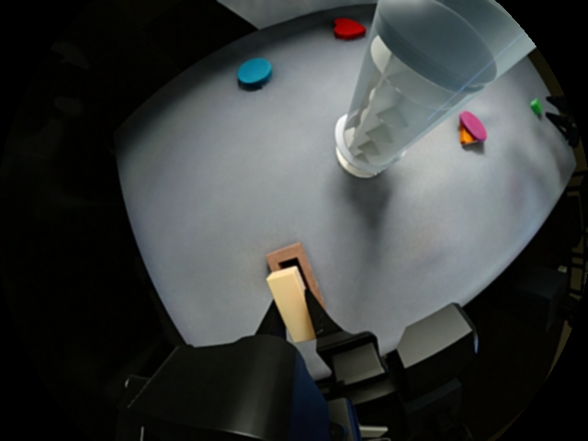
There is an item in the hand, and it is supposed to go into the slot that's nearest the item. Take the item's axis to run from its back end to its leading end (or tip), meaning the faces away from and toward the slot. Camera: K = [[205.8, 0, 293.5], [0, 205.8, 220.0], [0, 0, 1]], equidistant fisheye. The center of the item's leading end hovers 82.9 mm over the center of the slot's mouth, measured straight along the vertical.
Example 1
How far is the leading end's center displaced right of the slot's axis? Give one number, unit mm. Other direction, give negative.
4.8
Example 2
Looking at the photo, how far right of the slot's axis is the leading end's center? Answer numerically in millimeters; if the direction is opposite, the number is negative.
4.8
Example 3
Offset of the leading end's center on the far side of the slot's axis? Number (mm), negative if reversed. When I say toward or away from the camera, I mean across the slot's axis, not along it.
-12.7
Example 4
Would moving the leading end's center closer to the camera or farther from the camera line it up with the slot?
Farther
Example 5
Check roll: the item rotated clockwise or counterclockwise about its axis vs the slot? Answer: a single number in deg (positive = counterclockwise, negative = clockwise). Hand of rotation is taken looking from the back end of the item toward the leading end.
-1
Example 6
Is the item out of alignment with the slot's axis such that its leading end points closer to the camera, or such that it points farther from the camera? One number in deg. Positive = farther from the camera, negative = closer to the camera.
2
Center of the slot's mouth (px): (296, 282)
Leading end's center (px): (296, 300)
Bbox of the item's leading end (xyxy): [272, 265, 319, 330]
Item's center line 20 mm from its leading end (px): (294, 309)
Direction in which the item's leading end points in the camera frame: [0.10, 0.02, 0.99]
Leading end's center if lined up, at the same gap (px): (287, 311)
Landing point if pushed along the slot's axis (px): (303, 274)
